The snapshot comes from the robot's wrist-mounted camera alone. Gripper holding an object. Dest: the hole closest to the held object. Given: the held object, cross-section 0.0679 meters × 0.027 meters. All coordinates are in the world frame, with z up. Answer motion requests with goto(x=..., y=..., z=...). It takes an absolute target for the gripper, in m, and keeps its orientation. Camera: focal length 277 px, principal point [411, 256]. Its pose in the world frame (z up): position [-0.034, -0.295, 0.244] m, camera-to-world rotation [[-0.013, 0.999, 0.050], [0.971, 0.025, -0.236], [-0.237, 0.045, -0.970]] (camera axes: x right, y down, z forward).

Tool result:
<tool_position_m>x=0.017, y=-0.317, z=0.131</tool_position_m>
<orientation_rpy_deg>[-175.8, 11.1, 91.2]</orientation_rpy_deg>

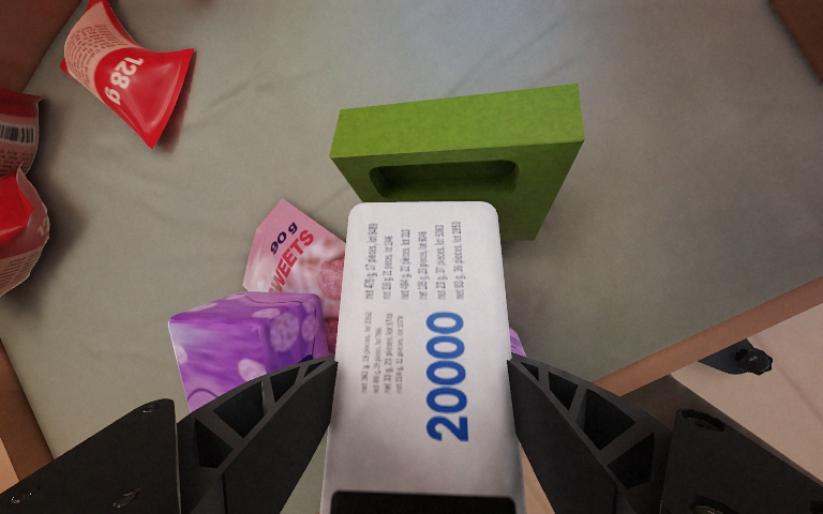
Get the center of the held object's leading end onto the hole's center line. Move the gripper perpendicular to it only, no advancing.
goto(x=0.017, y=-0.309, z=0.132)

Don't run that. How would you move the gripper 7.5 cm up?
goto(x=0.017, y=-0.317, z=0.206)

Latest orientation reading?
[-175.8, 11.1, 91.2]
